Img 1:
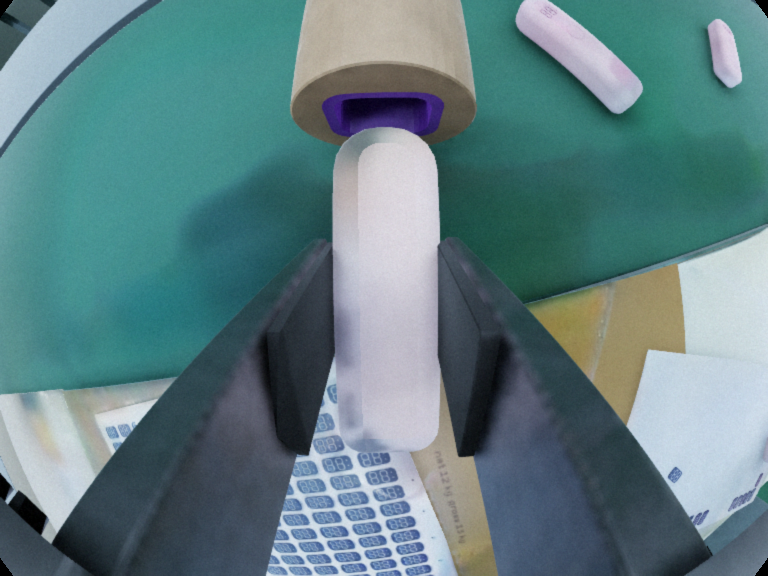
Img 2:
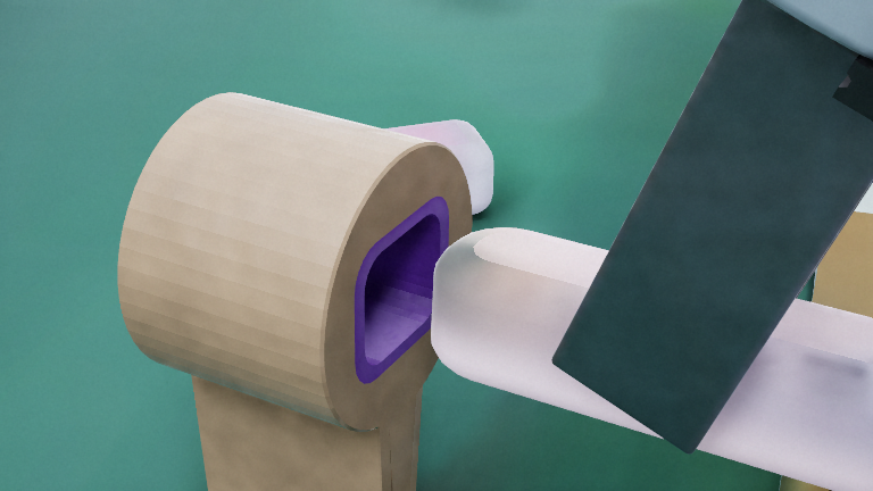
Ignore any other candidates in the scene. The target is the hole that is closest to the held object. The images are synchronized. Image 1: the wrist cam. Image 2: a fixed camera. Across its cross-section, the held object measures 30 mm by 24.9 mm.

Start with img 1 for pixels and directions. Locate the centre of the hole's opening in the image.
[383, 117]

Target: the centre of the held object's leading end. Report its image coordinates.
[384, 137]

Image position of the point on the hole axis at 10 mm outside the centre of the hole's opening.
[383, 143]

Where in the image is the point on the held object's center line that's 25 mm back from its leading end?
[385, 213]

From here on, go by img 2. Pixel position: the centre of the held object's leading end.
[443, 287]

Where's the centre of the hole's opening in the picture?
[403, 288]

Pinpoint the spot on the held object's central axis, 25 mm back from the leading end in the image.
[556, 319]

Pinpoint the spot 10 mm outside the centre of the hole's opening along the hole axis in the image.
[446, 301]

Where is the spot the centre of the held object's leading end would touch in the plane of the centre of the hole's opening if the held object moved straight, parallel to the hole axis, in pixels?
[404, 276]

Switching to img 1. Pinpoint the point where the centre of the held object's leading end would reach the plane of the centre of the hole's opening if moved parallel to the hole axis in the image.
[384, 113]

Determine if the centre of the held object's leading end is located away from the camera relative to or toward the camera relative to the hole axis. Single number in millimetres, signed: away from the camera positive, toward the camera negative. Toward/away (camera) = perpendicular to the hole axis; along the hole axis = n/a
-2.8

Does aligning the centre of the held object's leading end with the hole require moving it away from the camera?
yes

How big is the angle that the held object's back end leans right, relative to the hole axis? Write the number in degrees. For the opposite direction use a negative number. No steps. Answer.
+0.7

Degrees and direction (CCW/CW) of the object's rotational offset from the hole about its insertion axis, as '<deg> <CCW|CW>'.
4.1 CW

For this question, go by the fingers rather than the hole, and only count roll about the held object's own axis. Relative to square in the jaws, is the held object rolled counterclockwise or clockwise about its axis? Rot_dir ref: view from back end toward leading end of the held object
clockwise

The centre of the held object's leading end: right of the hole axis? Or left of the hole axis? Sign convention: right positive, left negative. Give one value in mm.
+0.1

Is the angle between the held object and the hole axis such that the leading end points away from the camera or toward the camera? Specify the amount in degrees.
0.4 degrees away

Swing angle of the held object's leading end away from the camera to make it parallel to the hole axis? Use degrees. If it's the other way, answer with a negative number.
-0.4
